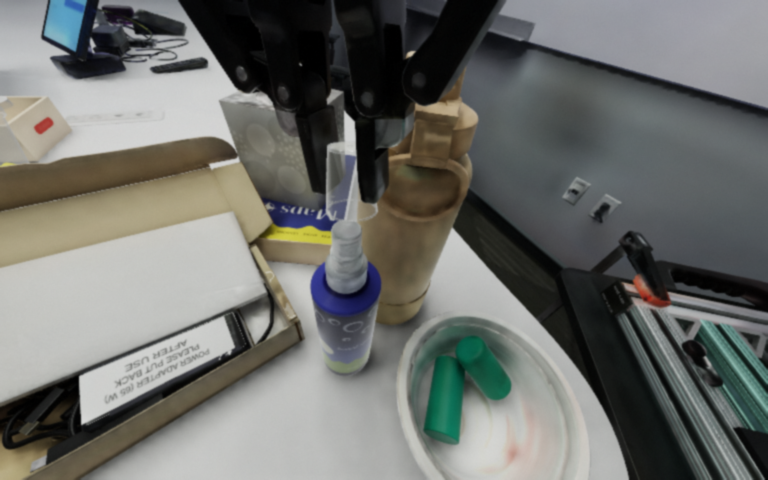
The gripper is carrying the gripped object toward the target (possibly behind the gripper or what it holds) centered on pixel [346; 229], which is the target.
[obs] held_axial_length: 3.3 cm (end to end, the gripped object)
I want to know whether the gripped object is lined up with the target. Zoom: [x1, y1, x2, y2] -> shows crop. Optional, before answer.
[270, 100, 420, 250]
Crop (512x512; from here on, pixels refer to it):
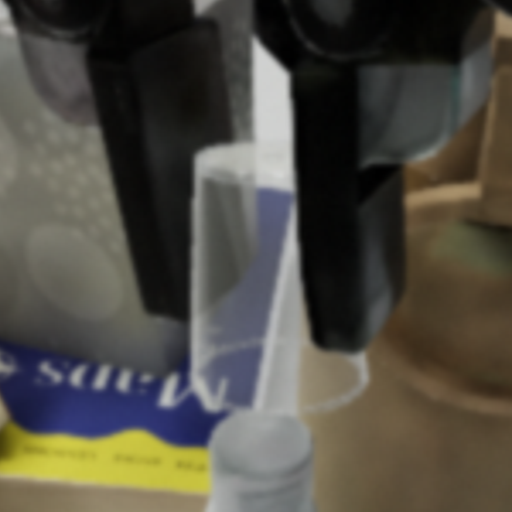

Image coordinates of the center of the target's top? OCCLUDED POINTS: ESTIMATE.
(262, 441)

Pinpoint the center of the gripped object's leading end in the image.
(279, 377)

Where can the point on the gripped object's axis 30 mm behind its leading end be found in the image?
(273, 179)

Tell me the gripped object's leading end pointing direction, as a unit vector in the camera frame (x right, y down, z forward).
[-0.04, 0.85, 0.52]

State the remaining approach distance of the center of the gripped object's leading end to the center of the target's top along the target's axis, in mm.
14.0 mm

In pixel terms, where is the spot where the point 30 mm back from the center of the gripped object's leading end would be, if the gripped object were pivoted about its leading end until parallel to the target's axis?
(284, 201)

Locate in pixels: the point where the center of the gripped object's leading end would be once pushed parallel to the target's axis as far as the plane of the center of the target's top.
(278, 441)

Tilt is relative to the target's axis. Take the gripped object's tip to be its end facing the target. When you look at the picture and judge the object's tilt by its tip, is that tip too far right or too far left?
The tip is too far right.

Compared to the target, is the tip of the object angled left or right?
Right.

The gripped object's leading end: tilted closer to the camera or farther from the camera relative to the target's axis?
Closer

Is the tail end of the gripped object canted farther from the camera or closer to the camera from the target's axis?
Farther
